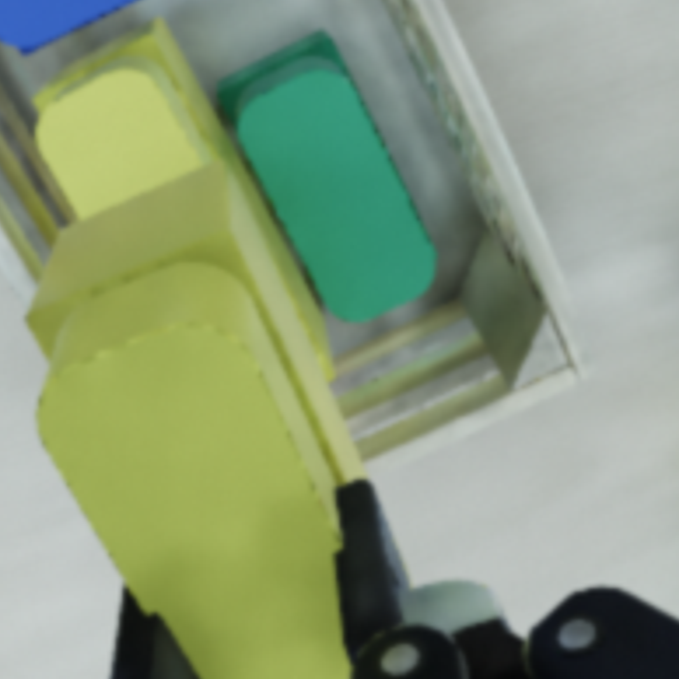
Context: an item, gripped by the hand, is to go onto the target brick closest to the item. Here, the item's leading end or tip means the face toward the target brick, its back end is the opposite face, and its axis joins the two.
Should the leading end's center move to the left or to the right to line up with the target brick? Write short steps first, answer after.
Leading end at (251, 421), target brick at (340, 200)
Gap along the axis ≈ 60.2 mm
Pushed straight on, it lands at (247, 302)
Its miss has a component of 108.4 px to the left
Scale that way ≈ 4.33 px/mm
Offset = 108.4 / 4.33 = 25.0 mm
Answer: right
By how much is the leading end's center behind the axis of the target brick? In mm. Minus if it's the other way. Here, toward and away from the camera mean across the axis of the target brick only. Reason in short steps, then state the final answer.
Leading end at (251, 421), target brick at (340, 200)
Gap along the axis ≈ 60.2 mm
Pushed straight on, it lands at (247, 302)
Its miss has a component of 85.4 px away from the viewer
Scale that way ≈ 4.11 px/mm
Offset = 85.4 / 4.11 = 20.8 mm
Answer: +20.8
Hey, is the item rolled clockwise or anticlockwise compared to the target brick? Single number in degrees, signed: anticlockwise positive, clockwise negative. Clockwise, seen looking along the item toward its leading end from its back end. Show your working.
Across its leading end, its midline runs from (174, 451) to (330, 390)
Matched to the target brick, that would run from (176, 455) to (328, 385)
So it's rolled about 4° clockwise
Answer: -4
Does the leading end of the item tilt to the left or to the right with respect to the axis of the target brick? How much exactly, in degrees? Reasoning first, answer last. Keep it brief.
Leading end at (251, 421)
50 mm back along its center line: (263, 589)
If it were straight, that would be at (256, 583)
The difference has a component of 6.0 px to the right
At about 7.0 px/mm, that's 6.0 / 7.0 = 0.9 mm
Its back end leans asin(0.9 / 50) = 1° that way, so its leading end points to the left
Answer: 1° left
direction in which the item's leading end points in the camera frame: [0.04, -0.44, 0.90]
